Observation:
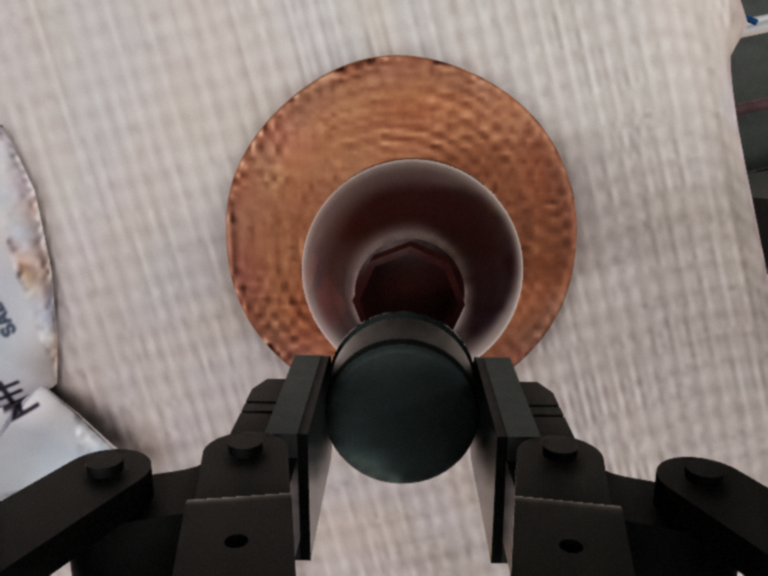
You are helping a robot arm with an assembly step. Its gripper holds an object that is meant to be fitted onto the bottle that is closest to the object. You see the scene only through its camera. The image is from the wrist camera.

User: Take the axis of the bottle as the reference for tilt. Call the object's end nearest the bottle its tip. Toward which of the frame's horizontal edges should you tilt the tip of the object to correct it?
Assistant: Toward the bottom edge

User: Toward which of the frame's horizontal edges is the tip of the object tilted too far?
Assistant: Toward the top edge

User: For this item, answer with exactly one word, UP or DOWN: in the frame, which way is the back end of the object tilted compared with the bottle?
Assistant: DOWN

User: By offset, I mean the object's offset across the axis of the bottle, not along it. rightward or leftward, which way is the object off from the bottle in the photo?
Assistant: leftward

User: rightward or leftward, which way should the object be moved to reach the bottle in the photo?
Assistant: rightward

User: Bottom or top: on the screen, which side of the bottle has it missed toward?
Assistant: bottom
